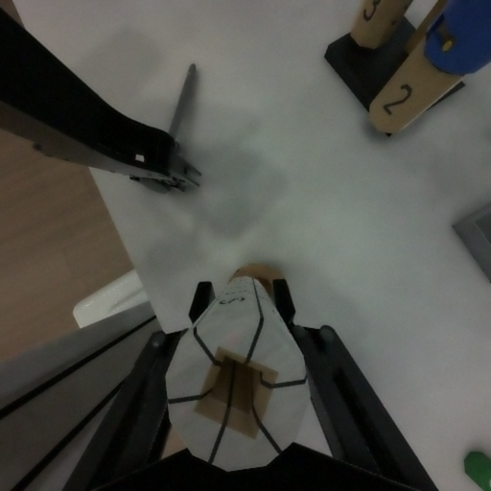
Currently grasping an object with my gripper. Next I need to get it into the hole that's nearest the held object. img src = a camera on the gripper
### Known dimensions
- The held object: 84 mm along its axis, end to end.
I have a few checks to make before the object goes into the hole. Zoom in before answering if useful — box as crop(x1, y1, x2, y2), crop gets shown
crop(160, 200, 370, 410)
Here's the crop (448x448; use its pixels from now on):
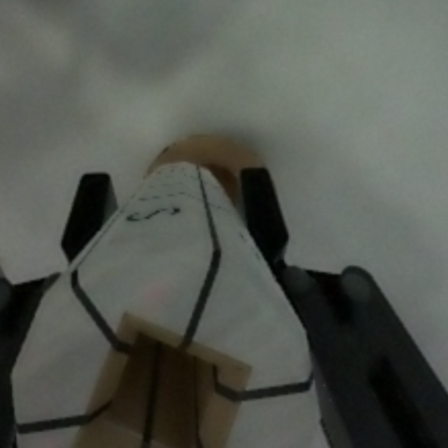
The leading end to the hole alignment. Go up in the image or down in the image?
Down
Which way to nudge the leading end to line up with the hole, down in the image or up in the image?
Down
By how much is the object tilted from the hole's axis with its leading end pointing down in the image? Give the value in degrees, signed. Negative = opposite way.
0
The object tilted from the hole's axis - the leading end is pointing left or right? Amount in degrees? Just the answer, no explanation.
1° right
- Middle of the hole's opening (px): [208, 206]
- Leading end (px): [181, 203]
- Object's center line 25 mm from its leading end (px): [179, 224]
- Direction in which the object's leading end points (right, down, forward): [0.02, 0.09, 1.00]
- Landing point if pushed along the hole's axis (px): [181, 195]
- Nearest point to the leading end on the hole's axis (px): [211, 216]
